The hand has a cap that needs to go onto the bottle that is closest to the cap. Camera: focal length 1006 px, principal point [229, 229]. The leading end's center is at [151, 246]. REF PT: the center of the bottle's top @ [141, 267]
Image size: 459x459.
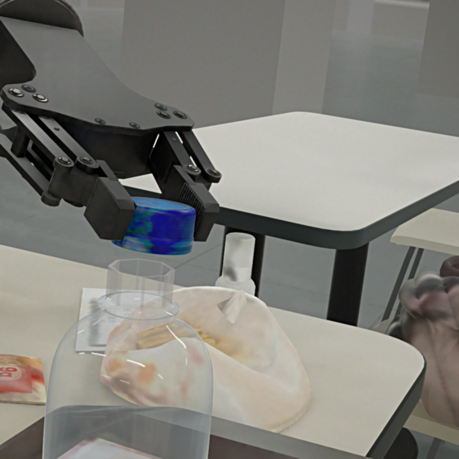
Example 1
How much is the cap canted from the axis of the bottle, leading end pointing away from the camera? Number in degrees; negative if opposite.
-5
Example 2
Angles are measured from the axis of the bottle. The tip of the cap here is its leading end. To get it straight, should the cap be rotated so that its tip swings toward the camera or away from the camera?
Away from the camera
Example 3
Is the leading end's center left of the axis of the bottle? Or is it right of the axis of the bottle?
Right
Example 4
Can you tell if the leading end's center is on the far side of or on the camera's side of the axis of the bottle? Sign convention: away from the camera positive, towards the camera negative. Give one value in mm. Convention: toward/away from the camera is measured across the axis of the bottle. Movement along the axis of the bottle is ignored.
-2
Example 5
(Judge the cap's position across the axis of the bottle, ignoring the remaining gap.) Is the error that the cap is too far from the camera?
No
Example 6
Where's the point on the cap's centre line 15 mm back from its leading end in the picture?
[156, 208]
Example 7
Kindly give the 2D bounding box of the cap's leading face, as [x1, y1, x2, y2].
[110, 238, 191, 255]
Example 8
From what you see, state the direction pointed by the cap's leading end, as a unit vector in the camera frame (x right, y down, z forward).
[-0.14, 0.98, 0.15]
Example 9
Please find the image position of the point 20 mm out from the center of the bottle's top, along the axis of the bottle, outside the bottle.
[145, 218]
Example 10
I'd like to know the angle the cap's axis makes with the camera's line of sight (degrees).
80 degrees
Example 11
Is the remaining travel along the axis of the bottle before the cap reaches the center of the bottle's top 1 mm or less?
No
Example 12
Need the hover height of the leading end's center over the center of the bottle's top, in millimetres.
9 mm
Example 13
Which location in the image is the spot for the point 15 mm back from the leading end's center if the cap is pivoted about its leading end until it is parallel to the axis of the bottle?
[154, 209]
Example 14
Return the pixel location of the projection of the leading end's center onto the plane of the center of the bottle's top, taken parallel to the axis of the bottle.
[149, 270]
